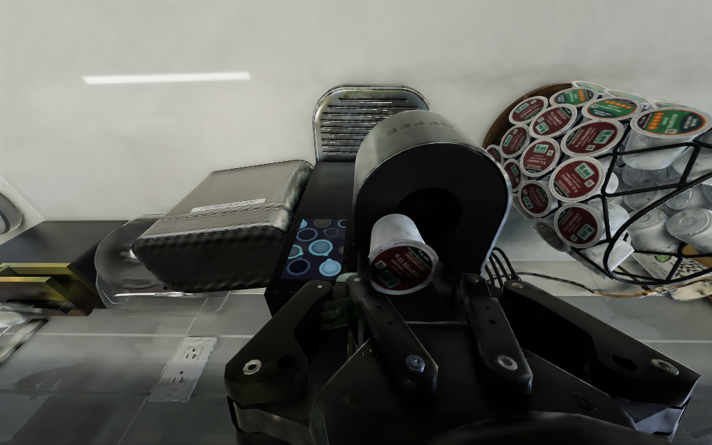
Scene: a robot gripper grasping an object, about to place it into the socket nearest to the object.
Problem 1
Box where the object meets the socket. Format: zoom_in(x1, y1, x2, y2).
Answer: zoom_in(240, 100, 480, 340)
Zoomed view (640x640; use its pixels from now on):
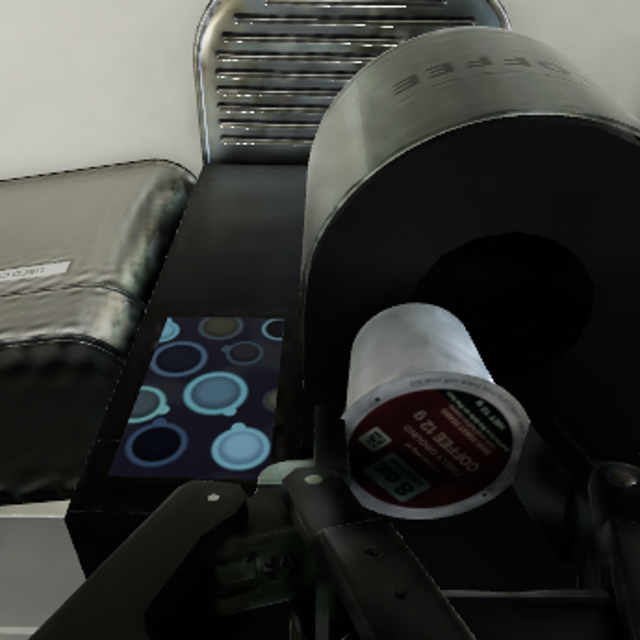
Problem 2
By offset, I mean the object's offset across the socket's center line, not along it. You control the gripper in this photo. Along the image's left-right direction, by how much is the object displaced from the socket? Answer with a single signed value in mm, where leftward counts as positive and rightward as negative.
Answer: +29 mm
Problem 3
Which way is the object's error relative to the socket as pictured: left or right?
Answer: Left
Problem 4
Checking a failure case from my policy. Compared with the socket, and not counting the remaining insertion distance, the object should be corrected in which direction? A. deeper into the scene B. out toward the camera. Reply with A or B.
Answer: B
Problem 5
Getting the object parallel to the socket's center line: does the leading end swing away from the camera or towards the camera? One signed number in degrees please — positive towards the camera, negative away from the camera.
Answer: 3
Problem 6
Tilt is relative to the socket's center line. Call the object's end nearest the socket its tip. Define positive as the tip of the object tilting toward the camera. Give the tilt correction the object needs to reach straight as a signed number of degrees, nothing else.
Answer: 3
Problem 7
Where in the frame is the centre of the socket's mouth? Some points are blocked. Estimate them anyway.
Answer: (498, 313)
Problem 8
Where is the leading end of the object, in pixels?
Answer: (409, 349)
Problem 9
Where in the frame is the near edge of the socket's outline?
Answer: (483, 235)
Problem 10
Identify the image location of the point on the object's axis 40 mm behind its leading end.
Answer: (426, 439)
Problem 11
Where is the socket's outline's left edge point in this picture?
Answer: (408, 335)
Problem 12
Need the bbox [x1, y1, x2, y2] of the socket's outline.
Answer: [406, 232, 593, 381]
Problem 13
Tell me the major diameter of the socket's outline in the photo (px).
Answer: 190 px
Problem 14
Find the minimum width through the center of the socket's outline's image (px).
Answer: 144 px
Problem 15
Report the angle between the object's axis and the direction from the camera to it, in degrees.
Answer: 36°
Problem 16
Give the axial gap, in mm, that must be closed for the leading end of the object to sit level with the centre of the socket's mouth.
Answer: 4 mm
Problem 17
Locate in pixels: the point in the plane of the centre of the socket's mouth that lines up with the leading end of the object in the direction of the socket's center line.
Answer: (407, 340)
